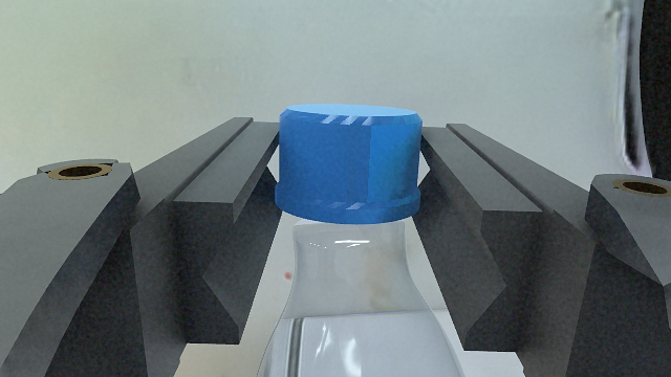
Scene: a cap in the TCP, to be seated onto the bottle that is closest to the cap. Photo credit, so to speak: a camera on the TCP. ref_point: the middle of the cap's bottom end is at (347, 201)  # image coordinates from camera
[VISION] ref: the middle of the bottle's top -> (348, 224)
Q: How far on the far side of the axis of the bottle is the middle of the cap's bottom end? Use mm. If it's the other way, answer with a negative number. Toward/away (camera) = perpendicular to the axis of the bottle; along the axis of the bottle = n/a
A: 0.5
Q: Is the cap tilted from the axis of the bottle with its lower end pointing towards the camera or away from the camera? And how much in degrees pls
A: 1 degree away
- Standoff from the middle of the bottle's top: 5.5 mm
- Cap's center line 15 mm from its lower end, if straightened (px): (342, 136)
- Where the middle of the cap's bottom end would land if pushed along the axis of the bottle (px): (348, 224)
